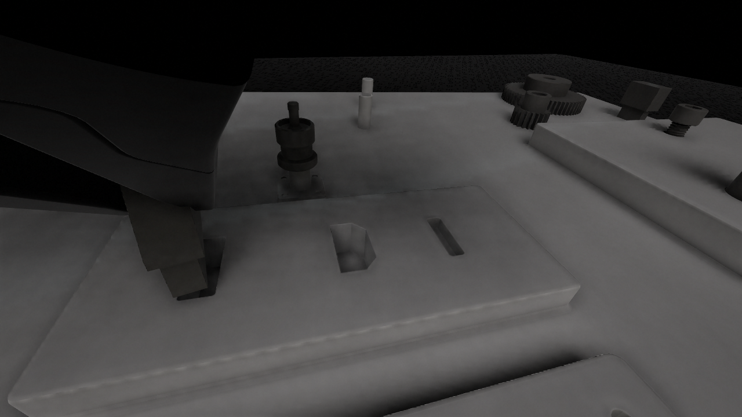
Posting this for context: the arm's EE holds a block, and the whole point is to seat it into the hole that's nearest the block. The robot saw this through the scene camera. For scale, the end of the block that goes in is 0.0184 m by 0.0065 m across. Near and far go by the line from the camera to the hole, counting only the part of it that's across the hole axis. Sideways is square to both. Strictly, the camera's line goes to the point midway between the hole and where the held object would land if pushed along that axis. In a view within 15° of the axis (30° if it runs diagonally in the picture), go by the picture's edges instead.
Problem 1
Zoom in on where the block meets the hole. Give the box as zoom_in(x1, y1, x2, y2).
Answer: zoom_in(120, 210, 290, 380)
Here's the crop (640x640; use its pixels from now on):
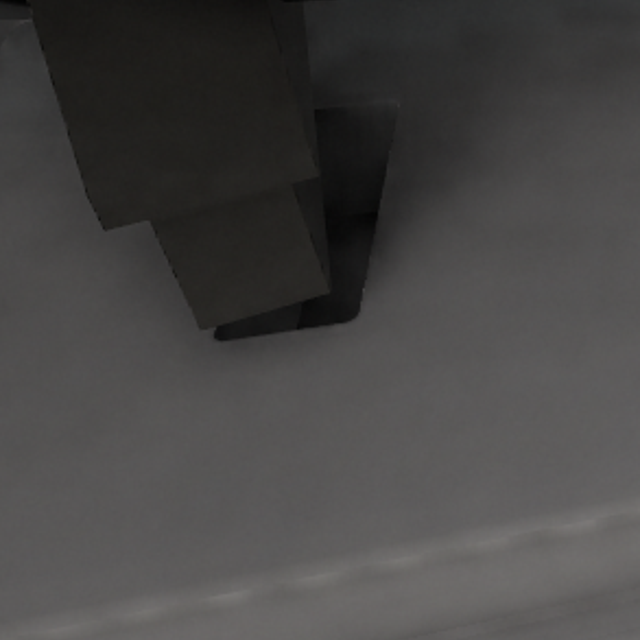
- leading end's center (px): (263, 205)
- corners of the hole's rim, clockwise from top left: (282, 112), (399, 99), (357, 318), (210, 341)
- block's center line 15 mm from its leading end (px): (186, 5)
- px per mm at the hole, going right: 18.1
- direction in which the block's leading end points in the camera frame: [-0.06, 0.84, 0.55]
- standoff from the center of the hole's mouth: 0.18 cm
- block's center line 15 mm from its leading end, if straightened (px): (182, 13)
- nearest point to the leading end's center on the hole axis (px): (308, 186)
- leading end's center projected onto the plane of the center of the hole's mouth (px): (271, 225)
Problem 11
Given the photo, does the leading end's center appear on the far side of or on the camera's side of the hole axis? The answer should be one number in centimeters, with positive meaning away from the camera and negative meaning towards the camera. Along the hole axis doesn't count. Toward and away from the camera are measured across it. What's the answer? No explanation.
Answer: -0.02
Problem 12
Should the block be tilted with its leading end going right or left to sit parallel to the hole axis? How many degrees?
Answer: right, 1.2 deg
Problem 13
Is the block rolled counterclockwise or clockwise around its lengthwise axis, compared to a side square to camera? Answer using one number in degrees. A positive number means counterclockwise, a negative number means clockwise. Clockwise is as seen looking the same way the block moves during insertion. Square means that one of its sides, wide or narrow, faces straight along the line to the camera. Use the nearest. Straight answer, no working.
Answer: -9.9
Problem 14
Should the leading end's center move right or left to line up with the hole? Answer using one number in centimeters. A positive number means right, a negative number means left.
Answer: 0.26
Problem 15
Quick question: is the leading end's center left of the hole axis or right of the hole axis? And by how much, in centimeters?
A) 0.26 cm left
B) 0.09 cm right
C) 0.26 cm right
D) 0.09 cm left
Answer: A
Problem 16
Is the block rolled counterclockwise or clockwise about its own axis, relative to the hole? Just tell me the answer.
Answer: counterclockwise
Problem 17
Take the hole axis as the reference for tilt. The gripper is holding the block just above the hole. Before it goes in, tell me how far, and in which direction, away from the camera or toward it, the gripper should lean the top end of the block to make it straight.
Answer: 2.6 degrees, toward the camera
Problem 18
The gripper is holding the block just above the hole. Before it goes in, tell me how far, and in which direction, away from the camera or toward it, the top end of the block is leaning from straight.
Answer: 2.6 degrees, away from the camera
